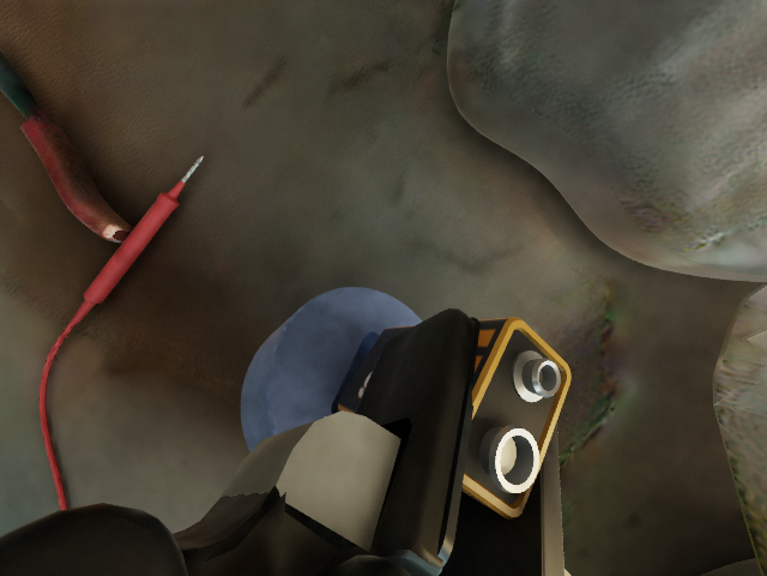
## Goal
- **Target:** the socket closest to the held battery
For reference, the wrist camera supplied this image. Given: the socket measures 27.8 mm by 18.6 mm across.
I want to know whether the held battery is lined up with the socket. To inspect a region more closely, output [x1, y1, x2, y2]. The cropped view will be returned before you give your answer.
[240, 210, 570, 540]
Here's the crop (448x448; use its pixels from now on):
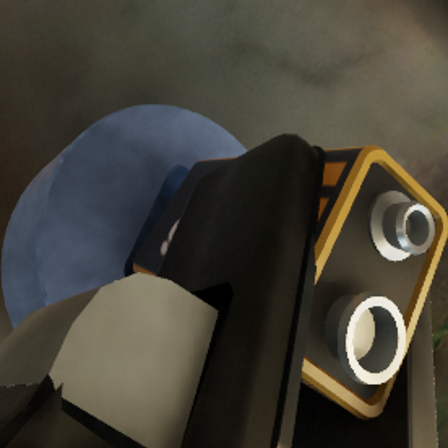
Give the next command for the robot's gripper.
Tilt the held battery's back end 13° toward the top of the picture and 11° to the far side, pivoting on its leading end. Turn it 2° counterclockwise, as seen from its back end. Then push it straight in.
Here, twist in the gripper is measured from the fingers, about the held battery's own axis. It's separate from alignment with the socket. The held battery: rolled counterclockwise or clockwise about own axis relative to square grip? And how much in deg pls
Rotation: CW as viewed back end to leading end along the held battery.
Counterclockwise, 2°
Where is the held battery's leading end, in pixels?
(196, 232)
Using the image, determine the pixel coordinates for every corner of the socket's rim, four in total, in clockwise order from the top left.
(174, 159), (236, 204), (195, 326), (118, 278)
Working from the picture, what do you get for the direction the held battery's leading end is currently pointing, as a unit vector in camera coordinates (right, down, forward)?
[-0.44, 0.14, 0.89]
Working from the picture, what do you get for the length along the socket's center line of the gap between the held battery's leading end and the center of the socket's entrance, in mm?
5 mm
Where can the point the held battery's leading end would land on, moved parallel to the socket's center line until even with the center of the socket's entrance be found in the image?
(182, 236)
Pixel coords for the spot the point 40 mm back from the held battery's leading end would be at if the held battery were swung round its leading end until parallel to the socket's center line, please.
(363, 180)
